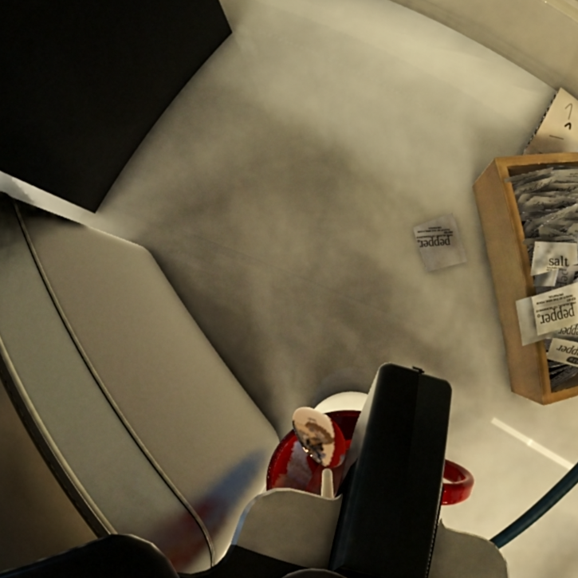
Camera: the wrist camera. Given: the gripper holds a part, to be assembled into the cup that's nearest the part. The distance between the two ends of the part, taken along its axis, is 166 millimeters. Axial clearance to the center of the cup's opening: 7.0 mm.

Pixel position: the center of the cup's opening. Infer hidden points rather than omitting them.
(349, 491)

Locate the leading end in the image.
(327, 472)

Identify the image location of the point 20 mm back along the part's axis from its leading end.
(327, 481)

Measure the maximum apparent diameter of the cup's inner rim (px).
157

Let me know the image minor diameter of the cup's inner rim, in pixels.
139

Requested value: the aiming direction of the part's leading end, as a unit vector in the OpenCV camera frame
[-0.07, 0.20, 0.98]

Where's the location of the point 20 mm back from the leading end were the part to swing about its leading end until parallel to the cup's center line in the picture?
(323, 487)

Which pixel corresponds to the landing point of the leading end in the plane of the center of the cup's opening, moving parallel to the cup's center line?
(328, 468)

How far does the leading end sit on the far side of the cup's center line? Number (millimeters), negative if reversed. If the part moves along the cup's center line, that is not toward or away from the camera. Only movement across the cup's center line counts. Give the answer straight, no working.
-11.8

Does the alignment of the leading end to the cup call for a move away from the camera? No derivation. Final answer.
yes

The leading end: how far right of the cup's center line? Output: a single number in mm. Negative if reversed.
-12.7

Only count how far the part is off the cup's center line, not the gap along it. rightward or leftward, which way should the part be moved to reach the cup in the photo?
rightward

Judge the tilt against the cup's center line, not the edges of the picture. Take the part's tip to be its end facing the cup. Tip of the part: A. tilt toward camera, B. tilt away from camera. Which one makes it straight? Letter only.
A
